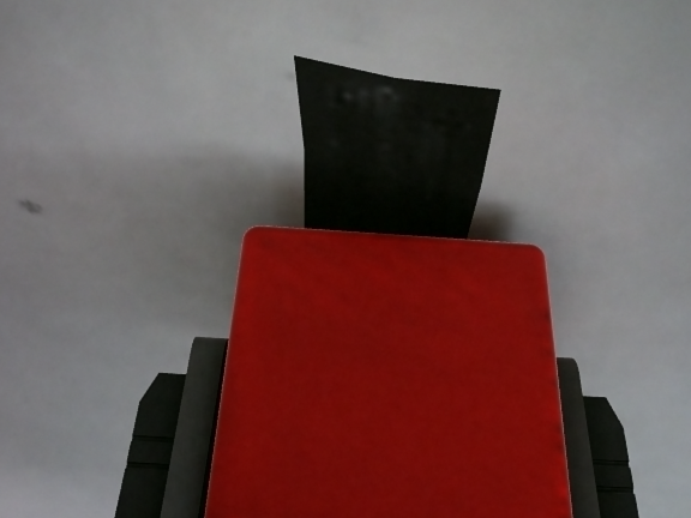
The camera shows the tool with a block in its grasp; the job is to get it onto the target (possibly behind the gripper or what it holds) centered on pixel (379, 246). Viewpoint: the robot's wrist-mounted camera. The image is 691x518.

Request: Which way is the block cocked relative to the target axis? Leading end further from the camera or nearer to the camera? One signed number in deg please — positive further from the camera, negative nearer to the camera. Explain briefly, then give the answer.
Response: If it were straight, the block would be seen about 59° from end-on
It's seen about 61° from end-on
Its back end leans 61 - 59 = 2° further from the camera, so its leading end points nearer to the camera
Final answer: -2
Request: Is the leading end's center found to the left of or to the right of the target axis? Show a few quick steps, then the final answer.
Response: Leading end at [382, 303], target at [379, 246]
Gap along the axis ≈ 10.1 mm
Pushed straight on, it lands at [393, 256]
Its miss has a component of 16.3 px to the right
Scale that way ≈ 5.48 px/mm
Offset = 16.3 / 5.48 = 3.0 mm
Final answer: Right
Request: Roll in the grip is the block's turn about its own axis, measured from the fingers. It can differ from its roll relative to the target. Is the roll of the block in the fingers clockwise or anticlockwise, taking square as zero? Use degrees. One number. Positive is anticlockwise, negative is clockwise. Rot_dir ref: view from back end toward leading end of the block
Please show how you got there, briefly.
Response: Across its leading end, its midline runs from [251, 294] to [512, 311]
Square in the fingers, that would run from [251, 295] to [512, 310]
So it's rolled about 1° clockwise
Final answer: -1
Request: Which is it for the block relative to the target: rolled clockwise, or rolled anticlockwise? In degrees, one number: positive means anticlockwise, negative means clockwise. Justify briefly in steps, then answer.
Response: Across its leading end, its midline runs from [251, 294] to [512, 311]
Matched to the target, that would run from [251, 296] to [513, 309]
So it's rolled about 2° clockwise
Final answer: -2
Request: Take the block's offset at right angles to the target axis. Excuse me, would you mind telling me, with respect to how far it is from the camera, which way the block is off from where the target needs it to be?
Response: Too far from the camera
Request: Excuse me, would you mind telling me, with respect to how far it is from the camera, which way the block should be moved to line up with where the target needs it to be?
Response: Nearer the camera
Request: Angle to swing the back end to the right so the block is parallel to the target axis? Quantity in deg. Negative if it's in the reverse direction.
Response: -11
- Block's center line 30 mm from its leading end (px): [378, 471]
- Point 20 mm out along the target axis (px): [355, 341]
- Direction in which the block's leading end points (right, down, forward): [0.03, -0.83, 0.56]
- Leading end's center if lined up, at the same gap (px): [367, 292]
